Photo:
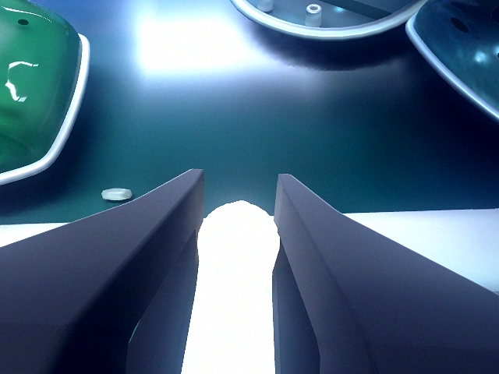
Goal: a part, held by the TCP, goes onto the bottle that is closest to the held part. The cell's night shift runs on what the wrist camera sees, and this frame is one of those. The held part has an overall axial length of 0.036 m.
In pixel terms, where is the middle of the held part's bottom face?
(236, 261)
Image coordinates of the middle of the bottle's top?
(211, 311)
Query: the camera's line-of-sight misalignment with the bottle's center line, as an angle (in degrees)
26°
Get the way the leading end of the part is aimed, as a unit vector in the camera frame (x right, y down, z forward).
[-0.02, 0.37, 0.93]
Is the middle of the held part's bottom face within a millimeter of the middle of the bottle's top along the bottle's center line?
No
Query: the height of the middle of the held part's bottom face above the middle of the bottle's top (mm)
18.6 mm
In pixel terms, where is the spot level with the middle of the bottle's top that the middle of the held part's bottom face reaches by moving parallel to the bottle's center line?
(240, 298)
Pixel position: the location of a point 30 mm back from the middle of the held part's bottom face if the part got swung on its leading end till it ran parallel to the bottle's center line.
(227, 178)
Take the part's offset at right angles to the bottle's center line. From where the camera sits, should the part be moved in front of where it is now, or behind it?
in front
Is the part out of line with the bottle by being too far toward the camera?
No
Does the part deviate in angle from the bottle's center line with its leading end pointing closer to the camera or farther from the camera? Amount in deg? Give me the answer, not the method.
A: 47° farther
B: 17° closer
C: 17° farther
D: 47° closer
C
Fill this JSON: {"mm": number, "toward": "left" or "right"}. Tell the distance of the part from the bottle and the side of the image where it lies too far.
{"mm": 8.0, "toward": "right"}
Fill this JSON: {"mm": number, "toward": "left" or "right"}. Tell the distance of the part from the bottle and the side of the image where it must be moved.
{"mm": 8.0, "toward": "left"}
